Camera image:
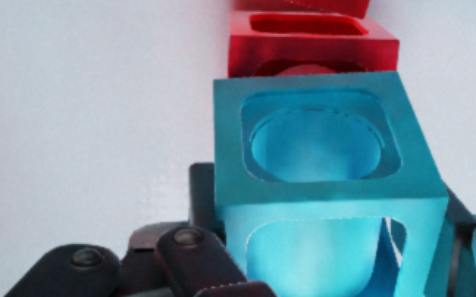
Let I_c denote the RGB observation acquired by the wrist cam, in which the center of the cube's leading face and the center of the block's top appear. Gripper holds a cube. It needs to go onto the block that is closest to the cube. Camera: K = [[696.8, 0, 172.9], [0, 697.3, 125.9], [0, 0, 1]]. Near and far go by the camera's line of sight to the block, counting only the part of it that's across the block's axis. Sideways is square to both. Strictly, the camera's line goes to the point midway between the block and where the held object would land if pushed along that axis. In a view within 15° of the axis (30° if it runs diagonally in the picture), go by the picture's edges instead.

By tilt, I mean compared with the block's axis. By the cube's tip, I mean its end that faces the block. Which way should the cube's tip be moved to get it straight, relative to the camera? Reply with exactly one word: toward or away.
away
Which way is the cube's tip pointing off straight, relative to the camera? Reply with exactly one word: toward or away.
toward
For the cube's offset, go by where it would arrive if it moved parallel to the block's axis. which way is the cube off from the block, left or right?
left
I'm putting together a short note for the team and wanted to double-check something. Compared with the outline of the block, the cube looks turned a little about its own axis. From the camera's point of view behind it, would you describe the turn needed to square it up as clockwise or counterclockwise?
Clockwise
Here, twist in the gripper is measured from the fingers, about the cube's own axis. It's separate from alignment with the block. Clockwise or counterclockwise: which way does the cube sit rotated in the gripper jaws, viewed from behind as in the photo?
Counterclockwise
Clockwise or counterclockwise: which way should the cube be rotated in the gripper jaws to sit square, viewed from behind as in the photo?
Clockwise
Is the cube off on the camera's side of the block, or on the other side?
the other side
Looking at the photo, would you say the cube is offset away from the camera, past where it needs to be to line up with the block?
Yes
